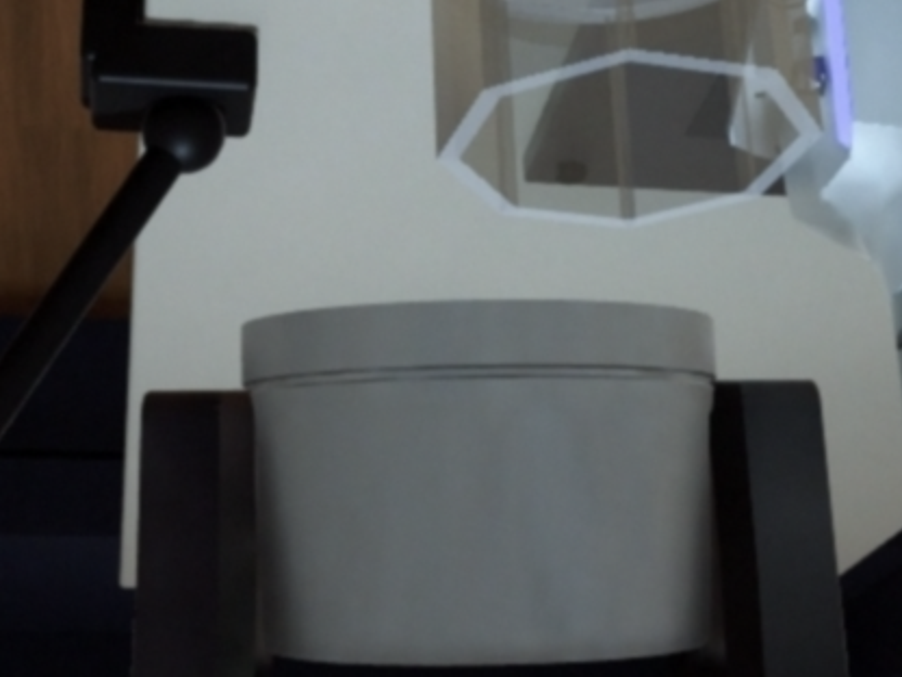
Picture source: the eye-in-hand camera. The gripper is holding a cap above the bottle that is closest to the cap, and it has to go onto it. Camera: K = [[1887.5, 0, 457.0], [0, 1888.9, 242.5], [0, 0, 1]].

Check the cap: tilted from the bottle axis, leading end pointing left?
no
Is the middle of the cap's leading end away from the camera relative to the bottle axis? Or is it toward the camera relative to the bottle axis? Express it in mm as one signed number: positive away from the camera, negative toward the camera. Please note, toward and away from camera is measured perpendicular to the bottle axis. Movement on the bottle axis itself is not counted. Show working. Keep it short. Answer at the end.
Leading end at [476, 322], bottle at [627, 147]
Gap along the axis ≈ 11.1 mm
Pushed straight on, it lands at [470, 173]
Its miss has a component of 16.8 px away from the camera
Scale that way ≈ 6.71 px/mm
Offset = 16.8 / 6.71 = 2.5 mm
Final answer: 2.5
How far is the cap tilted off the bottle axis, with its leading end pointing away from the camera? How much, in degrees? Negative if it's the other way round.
-16
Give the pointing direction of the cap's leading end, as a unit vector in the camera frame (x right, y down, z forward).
[-0.02, -0.99, 0.15]
